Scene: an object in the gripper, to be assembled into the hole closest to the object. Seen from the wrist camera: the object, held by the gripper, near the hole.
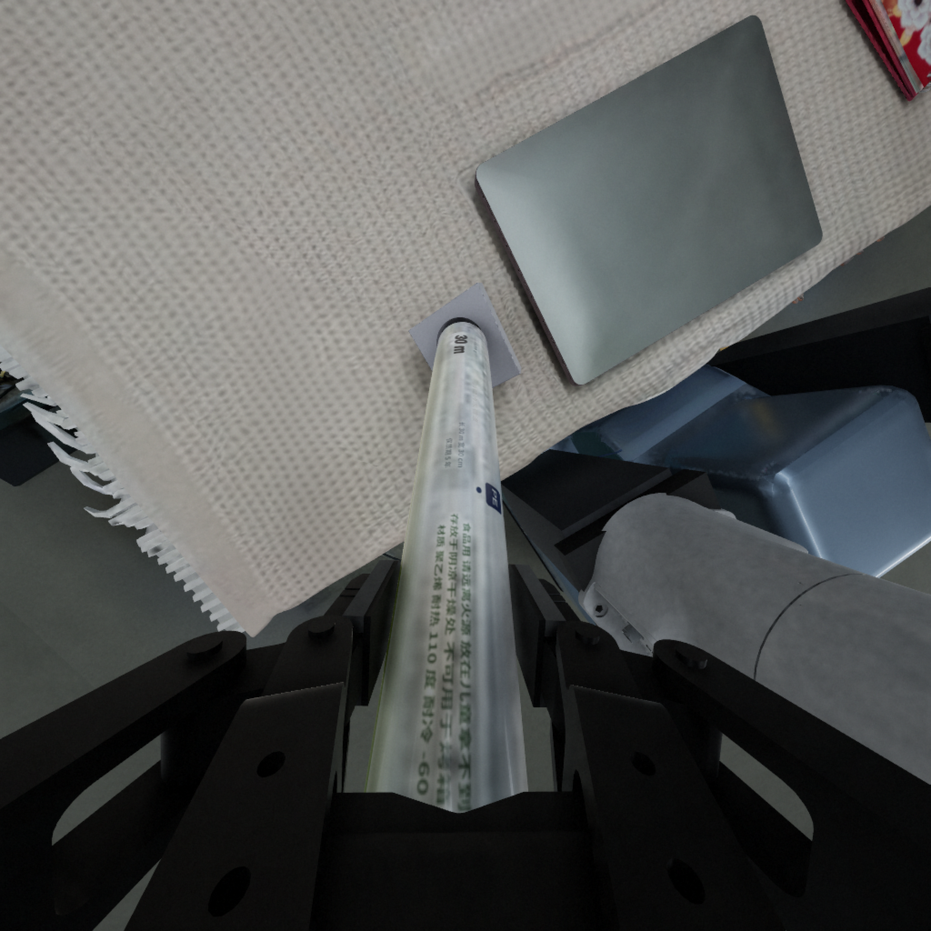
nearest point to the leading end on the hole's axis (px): [458, 346]
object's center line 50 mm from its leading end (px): [461, 383]
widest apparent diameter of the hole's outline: 53 px
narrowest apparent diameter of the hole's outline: 48 px
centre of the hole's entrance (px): [460, 345]
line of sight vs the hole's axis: 15.0 deg
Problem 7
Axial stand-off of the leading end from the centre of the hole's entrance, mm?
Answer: Unclear at this size: roughly 0 to 11 mm. A closer look would settle it.
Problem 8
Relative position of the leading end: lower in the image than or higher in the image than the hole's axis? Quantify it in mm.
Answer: lower, 0.1 mm
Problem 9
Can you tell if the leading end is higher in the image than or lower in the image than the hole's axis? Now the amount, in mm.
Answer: lower, 0.1 mm
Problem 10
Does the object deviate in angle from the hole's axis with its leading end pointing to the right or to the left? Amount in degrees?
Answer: left, 10.2 deg
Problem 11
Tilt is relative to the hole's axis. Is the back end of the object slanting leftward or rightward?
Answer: It slants rightward.
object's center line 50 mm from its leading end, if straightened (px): [445, 360]
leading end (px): [462, 346]
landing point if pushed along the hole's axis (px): [464, 345]
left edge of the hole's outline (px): [436, 344]
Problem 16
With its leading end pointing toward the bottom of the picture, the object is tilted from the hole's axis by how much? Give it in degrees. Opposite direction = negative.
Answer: -16.9
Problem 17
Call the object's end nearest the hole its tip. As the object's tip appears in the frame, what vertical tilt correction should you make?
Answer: Tip tilted down
